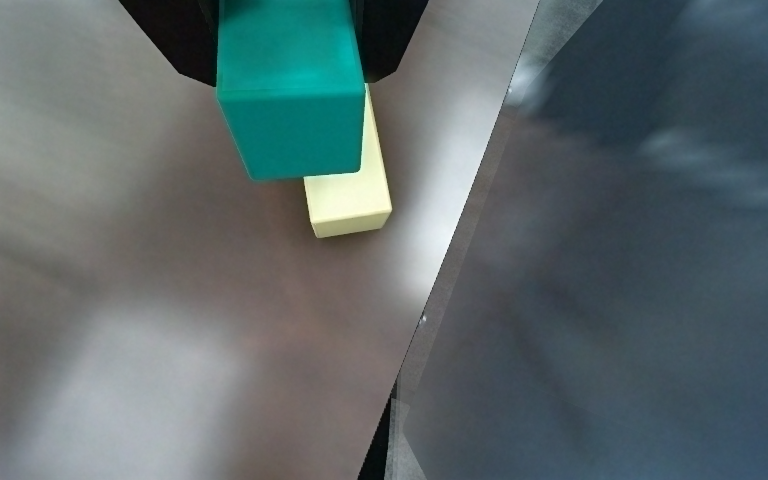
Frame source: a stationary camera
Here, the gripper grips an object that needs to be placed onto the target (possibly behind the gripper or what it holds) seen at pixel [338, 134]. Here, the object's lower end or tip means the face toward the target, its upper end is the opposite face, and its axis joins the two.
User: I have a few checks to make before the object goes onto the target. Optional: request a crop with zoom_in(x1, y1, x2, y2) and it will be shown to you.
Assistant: zoom_in(110, 0, 500, 390)
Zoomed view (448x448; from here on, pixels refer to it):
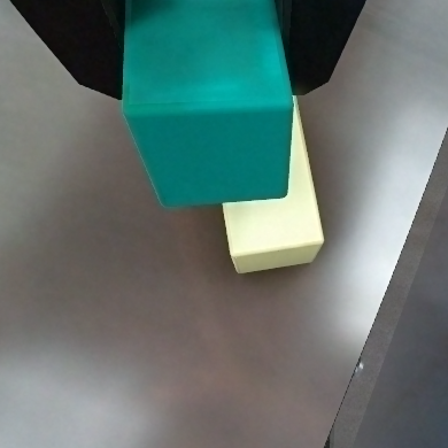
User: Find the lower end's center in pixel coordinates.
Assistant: (217,107)
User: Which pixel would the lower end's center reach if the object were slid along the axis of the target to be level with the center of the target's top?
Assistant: (224,144)
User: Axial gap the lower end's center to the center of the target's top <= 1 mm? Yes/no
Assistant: no
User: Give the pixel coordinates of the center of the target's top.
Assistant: (262,154)
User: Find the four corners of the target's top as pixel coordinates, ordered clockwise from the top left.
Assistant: (200,69), (291,62), (326,243), (229,257)
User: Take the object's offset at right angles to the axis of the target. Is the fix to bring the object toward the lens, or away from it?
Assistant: Toward the lens, 4 mm.
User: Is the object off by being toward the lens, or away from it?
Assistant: Away from the lens, 4 mm.
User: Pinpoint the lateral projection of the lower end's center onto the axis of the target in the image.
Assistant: (262,120)
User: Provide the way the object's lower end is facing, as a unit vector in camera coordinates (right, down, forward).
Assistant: [-0.09, 0.42, 0.90]
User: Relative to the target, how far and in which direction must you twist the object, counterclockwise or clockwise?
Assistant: Twist it 3° counterclockwise.
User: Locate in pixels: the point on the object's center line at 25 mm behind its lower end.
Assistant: (203,12)
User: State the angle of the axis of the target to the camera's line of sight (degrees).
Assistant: 26 degrees
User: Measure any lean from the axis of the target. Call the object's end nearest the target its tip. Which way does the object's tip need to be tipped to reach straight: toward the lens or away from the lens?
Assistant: Away from the lens, by 15°.
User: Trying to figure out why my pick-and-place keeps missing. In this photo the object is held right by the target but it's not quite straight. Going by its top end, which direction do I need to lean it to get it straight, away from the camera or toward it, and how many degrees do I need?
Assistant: Toward the camera, 15°
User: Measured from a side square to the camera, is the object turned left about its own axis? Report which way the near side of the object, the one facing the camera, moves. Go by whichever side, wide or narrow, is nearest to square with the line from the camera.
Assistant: yes
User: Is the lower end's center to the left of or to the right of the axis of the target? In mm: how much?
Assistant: left, 11 mm
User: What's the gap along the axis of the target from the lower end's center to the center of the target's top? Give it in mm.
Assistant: 20 mm
